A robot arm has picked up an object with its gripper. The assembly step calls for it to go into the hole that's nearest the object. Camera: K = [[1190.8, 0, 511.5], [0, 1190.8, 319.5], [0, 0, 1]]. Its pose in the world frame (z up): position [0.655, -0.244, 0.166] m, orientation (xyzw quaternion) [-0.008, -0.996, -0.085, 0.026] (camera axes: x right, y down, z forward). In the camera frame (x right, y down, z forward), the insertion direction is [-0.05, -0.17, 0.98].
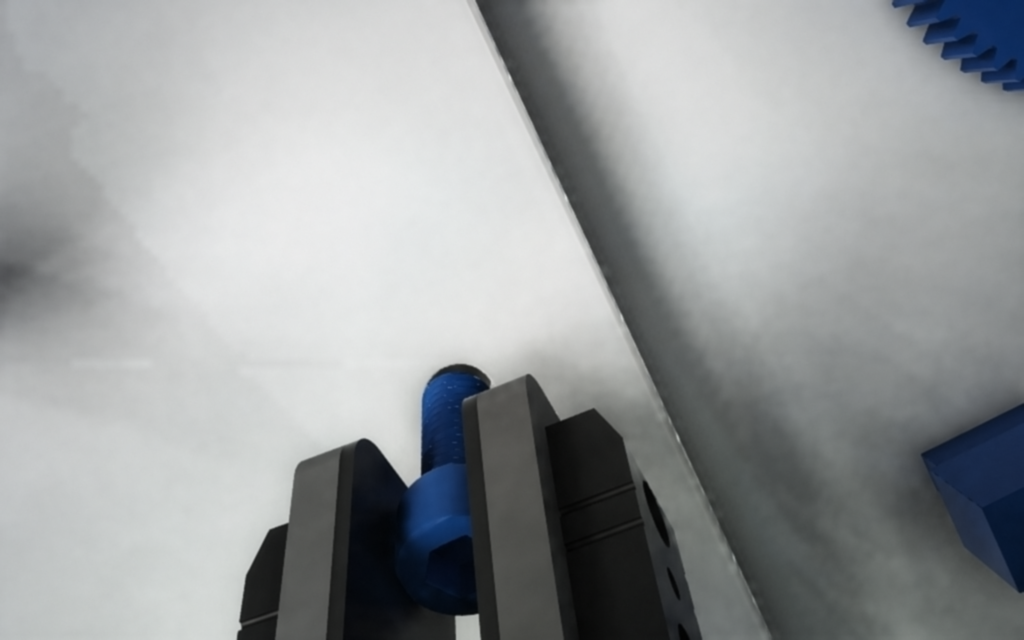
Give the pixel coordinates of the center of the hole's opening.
(460, 399)
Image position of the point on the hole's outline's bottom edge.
(460, 434)
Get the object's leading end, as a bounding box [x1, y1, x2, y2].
[421, 369, 492, 428]
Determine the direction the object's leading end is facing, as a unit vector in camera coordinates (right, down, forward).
[-0.06, -0.51, 0.86]
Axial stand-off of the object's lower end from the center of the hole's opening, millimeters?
Can't tell exactly from nearly end-on: roughly 3 to 19 mm. A look from the side would settle it.
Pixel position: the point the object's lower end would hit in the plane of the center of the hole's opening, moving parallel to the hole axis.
(456, 375)
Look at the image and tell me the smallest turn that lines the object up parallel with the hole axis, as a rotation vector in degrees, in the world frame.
[21, 0, 0]
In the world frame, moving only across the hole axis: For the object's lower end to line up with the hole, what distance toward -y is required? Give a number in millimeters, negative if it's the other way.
-3.1
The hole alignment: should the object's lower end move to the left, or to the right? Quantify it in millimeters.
Right, 0.4 mm
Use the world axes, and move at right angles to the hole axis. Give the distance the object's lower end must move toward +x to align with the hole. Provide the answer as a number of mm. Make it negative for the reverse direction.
-0.4
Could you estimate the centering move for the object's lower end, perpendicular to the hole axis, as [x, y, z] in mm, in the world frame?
[-0.4, 3.1, 0.0]
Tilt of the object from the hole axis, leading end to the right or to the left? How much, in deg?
0 degrees
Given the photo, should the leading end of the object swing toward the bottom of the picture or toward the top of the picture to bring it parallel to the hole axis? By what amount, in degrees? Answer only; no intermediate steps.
Down, 21 degrees
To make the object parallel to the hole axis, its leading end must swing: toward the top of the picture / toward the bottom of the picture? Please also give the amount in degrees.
Down, 21 degrees
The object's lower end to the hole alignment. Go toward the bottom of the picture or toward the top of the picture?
Down
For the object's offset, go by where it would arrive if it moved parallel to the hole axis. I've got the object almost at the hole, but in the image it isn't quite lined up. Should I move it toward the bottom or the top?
bottom
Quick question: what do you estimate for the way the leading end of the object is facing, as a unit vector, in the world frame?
[0.00, -0.35, -0.94]
